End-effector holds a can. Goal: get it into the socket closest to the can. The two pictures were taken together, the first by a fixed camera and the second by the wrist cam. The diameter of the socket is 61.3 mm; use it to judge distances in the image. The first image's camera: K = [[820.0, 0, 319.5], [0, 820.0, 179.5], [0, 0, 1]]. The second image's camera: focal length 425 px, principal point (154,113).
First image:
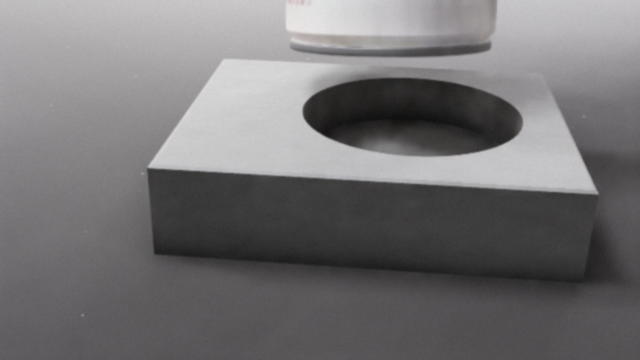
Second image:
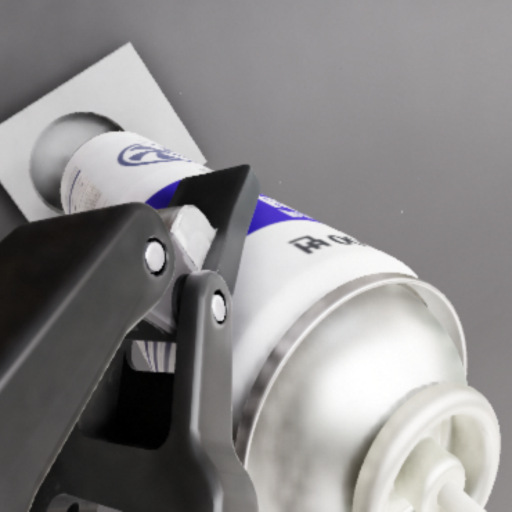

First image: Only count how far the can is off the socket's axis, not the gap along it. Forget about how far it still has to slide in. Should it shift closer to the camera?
Yes
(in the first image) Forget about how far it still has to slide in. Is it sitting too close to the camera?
No
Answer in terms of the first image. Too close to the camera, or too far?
Too far.
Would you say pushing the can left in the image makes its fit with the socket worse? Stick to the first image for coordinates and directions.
Yes
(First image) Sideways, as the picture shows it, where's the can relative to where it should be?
Too far left
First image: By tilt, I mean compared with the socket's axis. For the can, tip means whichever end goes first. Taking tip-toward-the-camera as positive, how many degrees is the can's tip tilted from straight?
11 degrees
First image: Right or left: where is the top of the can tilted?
left
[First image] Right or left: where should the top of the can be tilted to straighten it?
right
